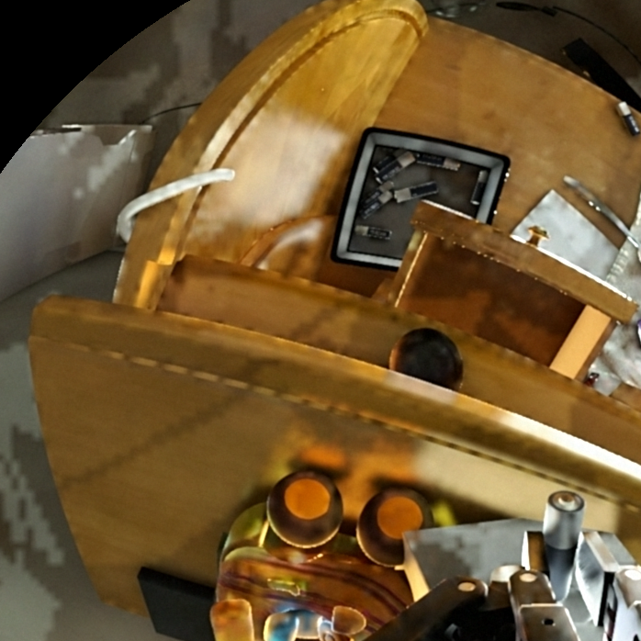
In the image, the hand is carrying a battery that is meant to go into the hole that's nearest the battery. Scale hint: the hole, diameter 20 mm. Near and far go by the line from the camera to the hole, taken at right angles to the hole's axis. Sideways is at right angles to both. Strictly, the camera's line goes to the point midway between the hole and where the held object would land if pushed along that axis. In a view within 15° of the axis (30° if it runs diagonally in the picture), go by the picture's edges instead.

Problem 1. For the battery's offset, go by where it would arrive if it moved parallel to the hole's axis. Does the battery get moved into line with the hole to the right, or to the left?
right

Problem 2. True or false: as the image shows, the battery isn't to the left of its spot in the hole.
False

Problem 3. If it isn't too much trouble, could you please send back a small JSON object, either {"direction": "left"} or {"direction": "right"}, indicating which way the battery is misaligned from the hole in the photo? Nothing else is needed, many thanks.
{"direction": "left"}

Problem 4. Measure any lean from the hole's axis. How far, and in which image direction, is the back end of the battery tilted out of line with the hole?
14° to the left

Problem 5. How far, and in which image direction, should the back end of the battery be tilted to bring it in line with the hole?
14° to the right
